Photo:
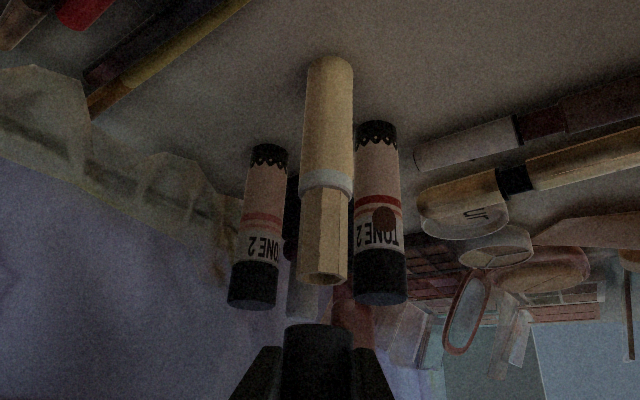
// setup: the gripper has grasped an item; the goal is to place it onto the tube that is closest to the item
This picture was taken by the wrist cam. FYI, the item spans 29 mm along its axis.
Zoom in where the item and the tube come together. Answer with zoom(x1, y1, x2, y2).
zoom(260, 220, 440, 400)
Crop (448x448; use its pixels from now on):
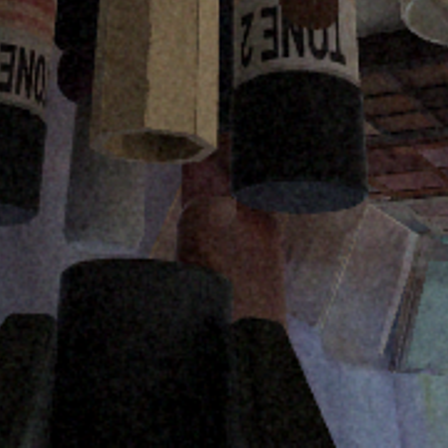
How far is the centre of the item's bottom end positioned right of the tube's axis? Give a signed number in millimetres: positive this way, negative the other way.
-0.1
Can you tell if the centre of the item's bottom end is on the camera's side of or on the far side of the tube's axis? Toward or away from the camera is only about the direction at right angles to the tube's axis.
far side
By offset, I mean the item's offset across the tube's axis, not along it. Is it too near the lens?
No
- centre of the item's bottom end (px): (146,274)
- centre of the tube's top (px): (153,147)
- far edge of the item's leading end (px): (146,290)
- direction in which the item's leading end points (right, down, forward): [0.06, -0.87, 0.48]
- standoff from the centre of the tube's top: 13.0 mm
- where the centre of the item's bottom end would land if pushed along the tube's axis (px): (152,157)
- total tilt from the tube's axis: 1.0°
